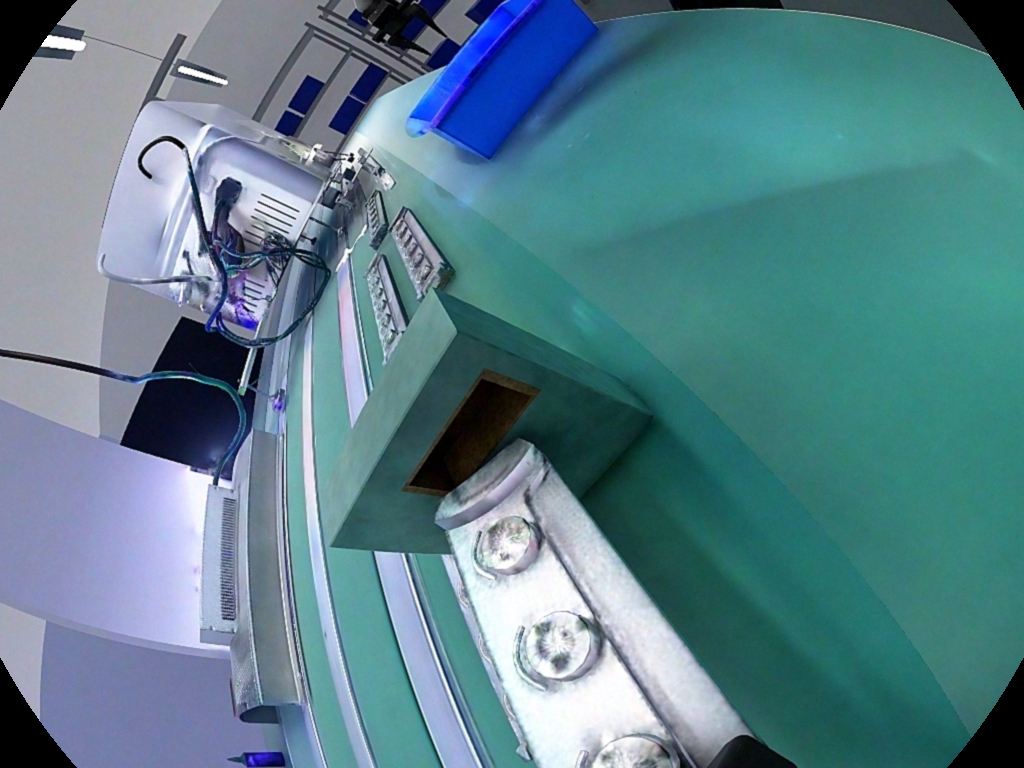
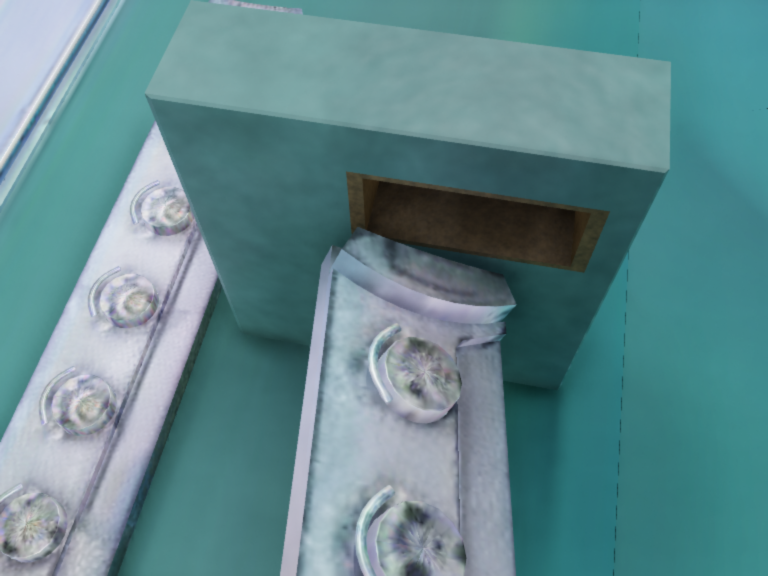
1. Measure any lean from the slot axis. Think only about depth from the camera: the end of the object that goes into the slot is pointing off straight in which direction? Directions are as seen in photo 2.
Away from the camera
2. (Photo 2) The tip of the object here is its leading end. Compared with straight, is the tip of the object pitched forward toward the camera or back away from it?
The tip is pitched back away from the camera.
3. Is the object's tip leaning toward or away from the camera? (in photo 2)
It's leaning away from the camera.
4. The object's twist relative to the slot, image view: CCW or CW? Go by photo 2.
CW
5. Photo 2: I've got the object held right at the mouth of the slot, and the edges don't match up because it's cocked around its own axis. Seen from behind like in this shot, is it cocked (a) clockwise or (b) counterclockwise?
a
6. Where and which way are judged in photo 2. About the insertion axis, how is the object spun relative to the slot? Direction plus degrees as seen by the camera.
CW 23°
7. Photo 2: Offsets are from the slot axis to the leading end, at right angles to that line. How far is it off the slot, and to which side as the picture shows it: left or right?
9 mm to the left
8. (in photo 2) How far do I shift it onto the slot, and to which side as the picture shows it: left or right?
9 mm to the right
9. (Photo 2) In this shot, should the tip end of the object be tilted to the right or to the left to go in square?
It should be tilted to the right.
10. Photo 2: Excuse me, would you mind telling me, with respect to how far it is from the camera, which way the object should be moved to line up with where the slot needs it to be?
Nearer the camera
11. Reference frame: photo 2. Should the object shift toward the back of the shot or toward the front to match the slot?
Toward the front
